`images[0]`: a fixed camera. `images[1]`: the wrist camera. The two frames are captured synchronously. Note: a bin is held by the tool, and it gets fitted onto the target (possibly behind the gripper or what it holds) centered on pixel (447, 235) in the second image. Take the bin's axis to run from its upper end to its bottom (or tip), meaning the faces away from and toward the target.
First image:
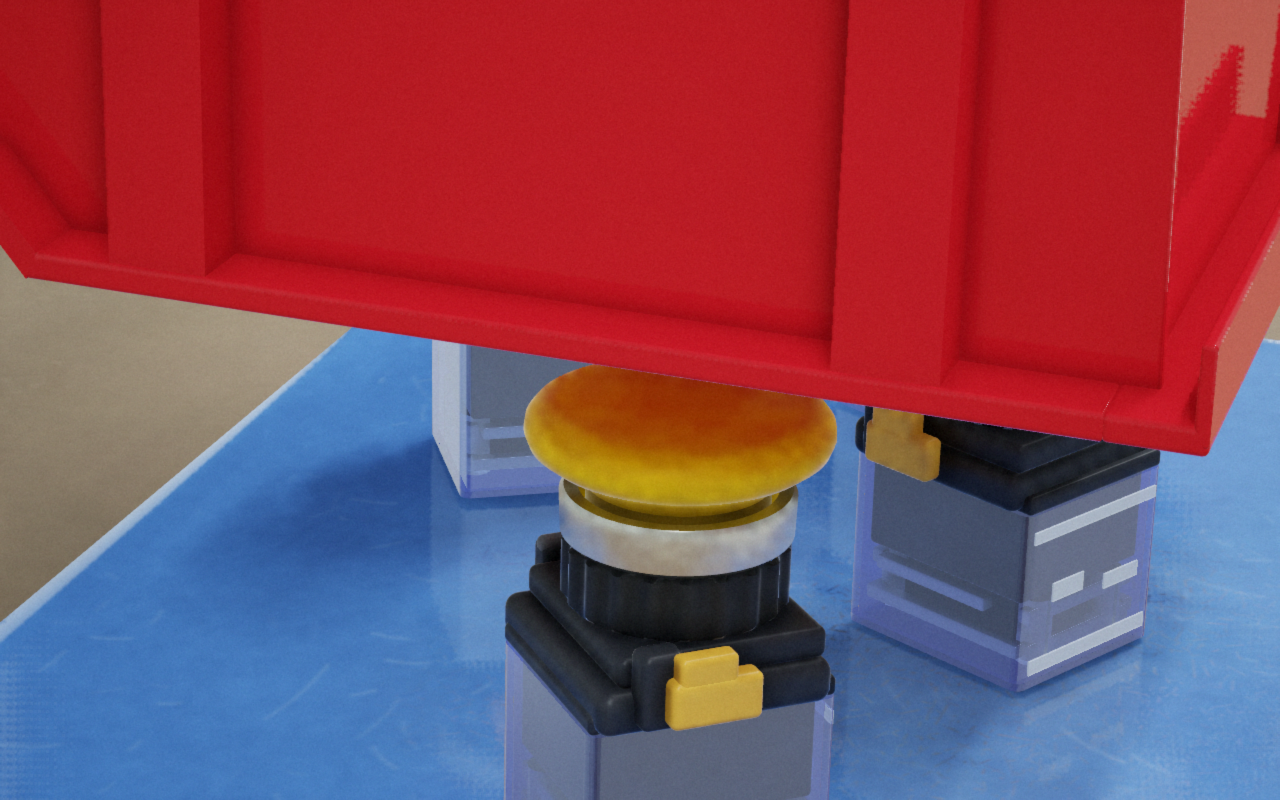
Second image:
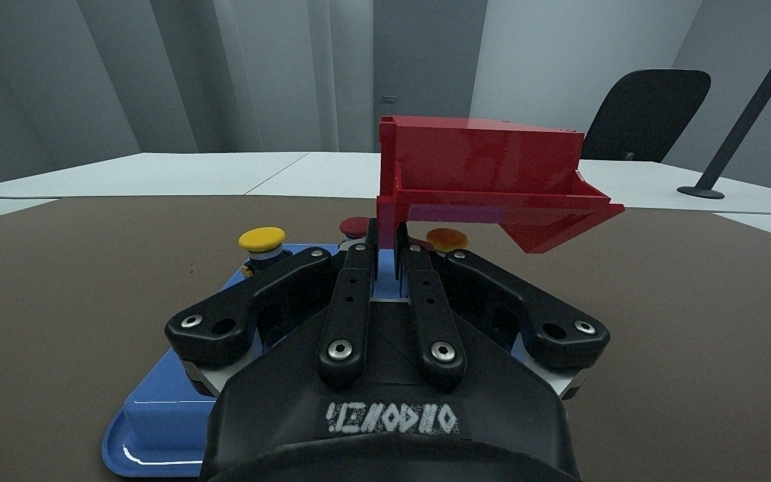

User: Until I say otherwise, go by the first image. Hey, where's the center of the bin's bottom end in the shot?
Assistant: (728, 210)

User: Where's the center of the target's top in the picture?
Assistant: (680, 398)

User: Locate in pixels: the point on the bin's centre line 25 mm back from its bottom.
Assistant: (735, 20)

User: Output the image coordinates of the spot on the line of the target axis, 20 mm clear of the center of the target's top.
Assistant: (685, 249)

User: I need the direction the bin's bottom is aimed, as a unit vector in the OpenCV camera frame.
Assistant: [-0.03, 0.92, 0.39]

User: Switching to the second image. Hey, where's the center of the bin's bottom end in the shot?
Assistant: (440, 212)

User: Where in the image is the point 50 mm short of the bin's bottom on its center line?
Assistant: (448, 154)

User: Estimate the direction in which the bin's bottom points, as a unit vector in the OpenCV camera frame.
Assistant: [-0.04, 0.88, 0.48]

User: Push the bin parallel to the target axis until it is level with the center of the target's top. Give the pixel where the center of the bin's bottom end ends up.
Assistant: (437, 233)

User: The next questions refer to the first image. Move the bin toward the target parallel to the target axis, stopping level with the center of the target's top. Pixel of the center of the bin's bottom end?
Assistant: (722, 376)

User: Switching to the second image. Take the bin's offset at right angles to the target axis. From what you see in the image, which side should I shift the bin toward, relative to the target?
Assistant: The right

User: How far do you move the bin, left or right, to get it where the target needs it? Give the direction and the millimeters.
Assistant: 9.8 mm right

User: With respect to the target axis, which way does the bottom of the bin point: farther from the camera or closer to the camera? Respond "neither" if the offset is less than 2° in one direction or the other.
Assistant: neither

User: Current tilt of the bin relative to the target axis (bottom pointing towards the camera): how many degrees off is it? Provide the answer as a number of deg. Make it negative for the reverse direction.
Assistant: +0.7

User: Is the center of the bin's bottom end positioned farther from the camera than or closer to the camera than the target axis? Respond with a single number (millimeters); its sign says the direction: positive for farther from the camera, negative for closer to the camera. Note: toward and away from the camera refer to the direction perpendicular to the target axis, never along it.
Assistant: +0.2

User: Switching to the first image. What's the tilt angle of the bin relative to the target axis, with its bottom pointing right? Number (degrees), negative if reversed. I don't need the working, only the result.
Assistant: -0.1

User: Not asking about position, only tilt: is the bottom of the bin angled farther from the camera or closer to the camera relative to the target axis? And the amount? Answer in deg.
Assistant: farther, 1.1°

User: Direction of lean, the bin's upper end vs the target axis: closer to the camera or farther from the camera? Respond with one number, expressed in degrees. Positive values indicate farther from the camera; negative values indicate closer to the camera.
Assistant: -1.1
